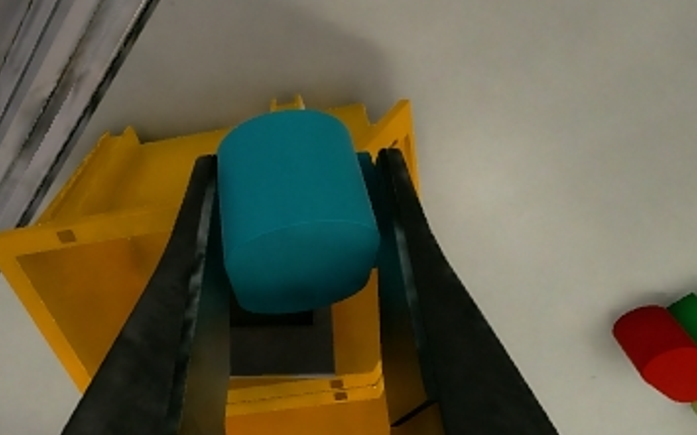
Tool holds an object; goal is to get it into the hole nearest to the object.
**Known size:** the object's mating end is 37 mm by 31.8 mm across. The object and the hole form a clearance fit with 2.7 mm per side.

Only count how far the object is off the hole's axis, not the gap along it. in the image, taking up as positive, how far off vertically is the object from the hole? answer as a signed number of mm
-9 mm

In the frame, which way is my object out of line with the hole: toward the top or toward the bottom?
bottom

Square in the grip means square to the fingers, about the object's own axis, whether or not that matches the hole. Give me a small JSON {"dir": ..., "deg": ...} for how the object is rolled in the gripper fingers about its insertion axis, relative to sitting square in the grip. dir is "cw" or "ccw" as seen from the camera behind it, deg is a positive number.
{"dir": "ccw", "deg": 8.7}

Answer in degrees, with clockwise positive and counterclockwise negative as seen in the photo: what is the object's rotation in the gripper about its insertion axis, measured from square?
-8.7°

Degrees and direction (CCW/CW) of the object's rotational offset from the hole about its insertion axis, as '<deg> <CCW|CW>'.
8.7 CCW

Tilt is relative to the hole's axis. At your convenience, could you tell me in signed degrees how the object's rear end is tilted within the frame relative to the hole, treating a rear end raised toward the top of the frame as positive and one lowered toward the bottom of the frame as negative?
+5.7°

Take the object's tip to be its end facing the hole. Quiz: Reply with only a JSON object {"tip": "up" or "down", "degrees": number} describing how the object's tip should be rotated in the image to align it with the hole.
{"tip": "up", "degrees": 5.7}

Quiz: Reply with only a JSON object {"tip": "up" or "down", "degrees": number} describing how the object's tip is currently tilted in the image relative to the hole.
{"tip": "down", "degrees": 5.7}

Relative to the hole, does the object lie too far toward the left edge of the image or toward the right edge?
It lies too far toward the right edge.

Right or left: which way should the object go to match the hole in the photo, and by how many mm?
Left, 15 mm
